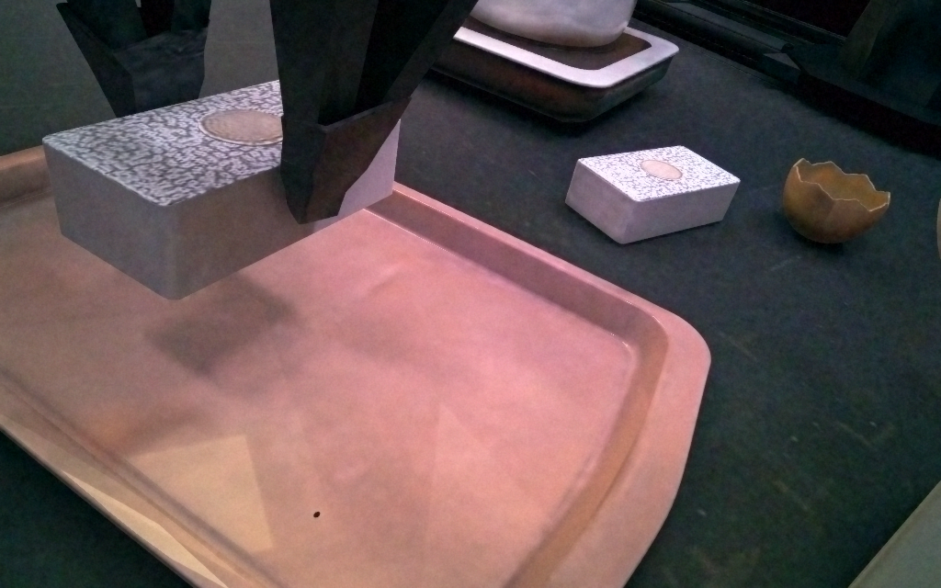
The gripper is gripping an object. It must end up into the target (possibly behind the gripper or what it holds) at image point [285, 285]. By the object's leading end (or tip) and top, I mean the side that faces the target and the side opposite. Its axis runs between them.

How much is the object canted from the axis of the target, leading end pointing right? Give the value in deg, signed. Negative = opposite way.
1.2

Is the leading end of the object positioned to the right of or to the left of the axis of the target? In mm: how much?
9.7 mm left

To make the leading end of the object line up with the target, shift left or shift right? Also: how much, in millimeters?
9.7 mm right

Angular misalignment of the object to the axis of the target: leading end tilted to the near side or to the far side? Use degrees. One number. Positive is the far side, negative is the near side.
-1.1

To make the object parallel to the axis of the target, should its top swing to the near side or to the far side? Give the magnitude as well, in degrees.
1.1 degrees to the near side

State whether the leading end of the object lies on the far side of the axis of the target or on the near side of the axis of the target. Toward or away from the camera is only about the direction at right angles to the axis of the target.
Near side

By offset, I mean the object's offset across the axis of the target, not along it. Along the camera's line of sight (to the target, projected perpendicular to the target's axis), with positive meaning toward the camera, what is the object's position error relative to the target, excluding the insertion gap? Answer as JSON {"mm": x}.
{"mm": 12.4}

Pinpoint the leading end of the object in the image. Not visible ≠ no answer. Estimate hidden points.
(247, 210)

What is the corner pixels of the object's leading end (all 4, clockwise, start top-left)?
(55, 232), (296, 147), (396, 193), (173, 305)

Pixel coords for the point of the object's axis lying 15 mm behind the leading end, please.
(245, 152)

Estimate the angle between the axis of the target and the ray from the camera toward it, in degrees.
53.6

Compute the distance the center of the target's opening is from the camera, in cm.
19.7 cm

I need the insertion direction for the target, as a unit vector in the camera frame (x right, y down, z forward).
[-0.19, 0.80, 0.57]

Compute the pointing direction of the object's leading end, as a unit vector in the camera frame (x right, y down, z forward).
[-0.17, 0.81, 0.56]

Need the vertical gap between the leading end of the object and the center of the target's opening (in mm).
31.3

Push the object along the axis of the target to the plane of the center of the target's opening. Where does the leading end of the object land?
(247, 312)
